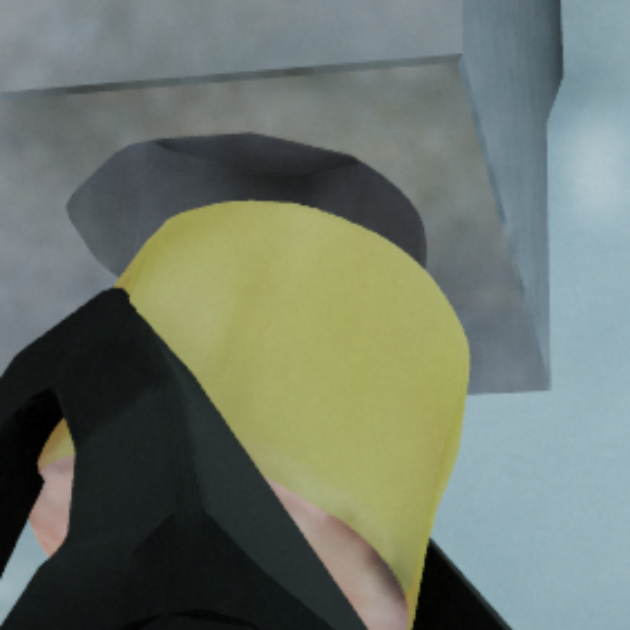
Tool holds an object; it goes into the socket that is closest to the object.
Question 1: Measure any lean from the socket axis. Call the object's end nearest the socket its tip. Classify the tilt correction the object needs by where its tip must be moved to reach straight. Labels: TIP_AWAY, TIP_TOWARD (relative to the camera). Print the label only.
TIP_TOWARD
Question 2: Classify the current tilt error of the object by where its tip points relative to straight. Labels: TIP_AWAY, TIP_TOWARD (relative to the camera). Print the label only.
TIP_AWAY
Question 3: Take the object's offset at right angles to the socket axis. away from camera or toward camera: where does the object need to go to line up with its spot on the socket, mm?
away from camera, 4.9 mm
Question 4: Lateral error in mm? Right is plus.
6.4 mm
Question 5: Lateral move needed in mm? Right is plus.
-6.4 mm
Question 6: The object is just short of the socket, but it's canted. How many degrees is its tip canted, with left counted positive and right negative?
-13.0°
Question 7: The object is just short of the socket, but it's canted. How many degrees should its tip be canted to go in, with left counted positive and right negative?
+13.0°
